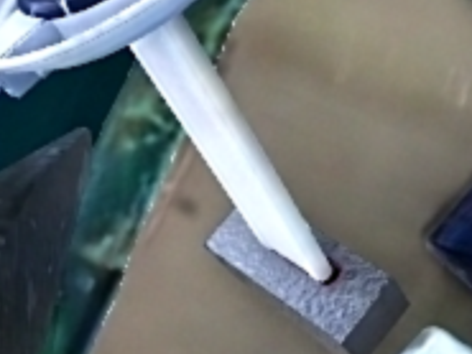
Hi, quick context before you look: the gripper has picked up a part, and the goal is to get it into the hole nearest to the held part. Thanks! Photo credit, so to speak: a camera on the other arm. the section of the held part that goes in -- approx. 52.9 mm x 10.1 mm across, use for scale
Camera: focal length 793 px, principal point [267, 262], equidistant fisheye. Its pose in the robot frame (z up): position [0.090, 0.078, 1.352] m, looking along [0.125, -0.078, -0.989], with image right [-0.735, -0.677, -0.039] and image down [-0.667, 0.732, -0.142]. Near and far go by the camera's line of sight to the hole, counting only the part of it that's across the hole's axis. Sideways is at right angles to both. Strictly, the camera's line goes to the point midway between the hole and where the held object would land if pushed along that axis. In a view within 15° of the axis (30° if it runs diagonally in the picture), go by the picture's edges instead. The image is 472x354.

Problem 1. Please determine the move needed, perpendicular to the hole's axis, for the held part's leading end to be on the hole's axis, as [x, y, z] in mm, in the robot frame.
[1.1, -2.6, -0.6]

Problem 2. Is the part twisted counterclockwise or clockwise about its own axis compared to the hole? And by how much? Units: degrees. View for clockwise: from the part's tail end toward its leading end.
0°

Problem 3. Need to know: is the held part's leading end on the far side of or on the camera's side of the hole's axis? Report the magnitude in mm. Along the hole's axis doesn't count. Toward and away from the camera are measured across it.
1.7 mm to the camera's side

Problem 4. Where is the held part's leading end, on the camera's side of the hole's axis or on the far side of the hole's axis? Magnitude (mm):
1.7 mm to the camera's side

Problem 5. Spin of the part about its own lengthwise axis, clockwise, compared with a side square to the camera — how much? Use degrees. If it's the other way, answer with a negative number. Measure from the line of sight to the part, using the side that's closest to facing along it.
-19

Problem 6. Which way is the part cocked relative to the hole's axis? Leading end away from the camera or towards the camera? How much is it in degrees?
5° towards

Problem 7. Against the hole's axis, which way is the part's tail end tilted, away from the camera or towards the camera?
Away

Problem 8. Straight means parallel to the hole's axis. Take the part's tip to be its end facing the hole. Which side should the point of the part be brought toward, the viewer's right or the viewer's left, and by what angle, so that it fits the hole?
The viewer's right, 5°

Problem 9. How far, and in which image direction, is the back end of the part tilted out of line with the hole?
5° to the right

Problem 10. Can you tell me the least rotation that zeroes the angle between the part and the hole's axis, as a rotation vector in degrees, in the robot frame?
[-5, -5, 3]
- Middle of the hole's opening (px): [299, 253]
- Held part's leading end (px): [295, 255]
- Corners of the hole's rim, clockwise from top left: [272, 221], [345, 267], [329, 288], [256, 239]
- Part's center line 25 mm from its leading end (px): [277, 226]
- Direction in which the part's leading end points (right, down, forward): [0.38, 0.57, 0.73]
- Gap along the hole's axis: 3.4 mm
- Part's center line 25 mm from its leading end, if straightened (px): [276, 231]
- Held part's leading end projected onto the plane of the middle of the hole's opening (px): [297, 258]
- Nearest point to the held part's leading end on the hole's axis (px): [297, 250]
